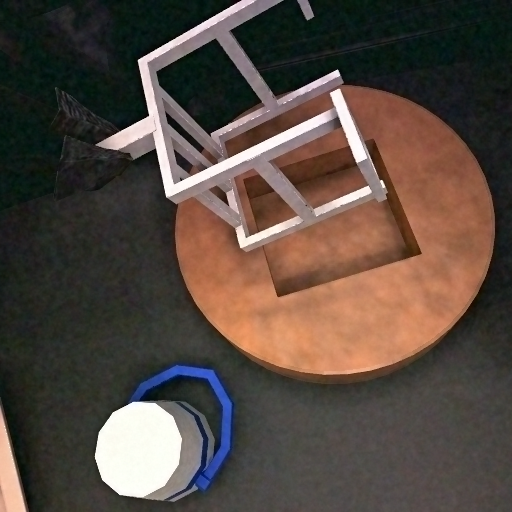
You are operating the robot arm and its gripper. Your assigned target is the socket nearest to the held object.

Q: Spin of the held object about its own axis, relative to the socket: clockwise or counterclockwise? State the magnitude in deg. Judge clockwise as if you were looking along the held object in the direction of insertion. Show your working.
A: Across its bottom, its midline runs from (230, 193) to (363, 132)
Matched to the socket, that would run from (230, 193) to (363, 131)
So it's rolled about 0°
So: 0°
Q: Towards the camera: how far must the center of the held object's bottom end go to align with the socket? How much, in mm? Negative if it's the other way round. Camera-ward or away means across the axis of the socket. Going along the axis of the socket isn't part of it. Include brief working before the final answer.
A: Bottom at (294, 163), socket at (327, 214)
Gap along the axis ≈ 34.1 mm
Pushed straight in, it lands at (299, 195)
Its miss has a component of 22.2 px away from the camera
Scale that way ≈ 1.66 px/mm
Offset = 22.2 / 1.66 = 13.4 mm
So: +13.4
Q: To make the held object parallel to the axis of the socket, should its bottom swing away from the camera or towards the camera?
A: towards
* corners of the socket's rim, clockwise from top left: (242, 179), (373, 138), (422, 254), (277, 297)
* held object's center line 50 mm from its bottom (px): (253, 111)
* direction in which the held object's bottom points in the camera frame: [0.40, 0.28, 0.88]
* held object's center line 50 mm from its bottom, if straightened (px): (283, 100)
